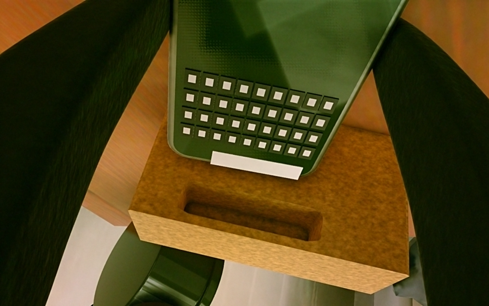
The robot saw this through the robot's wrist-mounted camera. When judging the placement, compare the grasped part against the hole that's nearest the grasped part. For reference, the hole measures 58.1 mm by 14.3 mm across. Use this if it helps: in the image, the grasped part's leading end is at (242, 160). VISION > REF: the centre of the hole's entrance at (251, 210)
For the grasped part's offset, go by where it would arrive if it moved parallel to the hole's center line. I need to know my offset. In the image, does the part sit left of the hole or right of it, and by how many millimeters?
Left of it, 8.3 mm
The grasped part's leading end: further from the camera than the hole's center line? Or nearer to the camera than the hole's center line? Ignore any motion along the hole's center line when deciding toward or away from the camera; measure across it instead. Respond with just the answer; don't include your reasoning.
Further
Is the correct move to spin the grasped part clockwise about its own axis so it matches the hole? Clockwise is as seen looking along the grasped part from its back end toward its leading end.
Yes
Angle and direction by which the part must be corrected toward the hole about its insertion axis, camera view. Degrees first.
5° clockwise
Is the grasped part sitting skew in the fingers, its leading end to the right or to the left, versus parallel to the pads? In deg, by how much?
1° right
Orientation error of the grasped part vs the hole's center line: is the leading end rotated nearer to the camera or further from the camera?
Nearer
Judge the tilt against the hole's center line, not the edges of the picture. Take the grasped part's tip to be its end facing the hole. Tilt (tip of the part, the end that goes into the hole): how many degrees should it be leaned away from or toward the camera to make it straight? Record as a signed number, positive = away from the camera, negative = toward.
14°
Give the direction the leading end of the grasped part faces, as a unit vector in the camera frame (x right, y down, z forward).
[-0.16, 0.67, 0.72]
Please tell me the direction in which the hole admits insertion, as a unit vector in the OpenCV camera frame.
[-0.10, 0.49, 0.86]
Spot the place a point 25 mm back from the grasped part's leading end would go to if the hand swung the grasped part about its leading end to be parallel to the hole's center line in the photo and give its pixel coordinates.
(250, 123)
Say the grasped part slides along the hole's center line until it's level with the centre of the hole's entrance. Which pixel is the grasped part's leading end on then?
(238, 178)
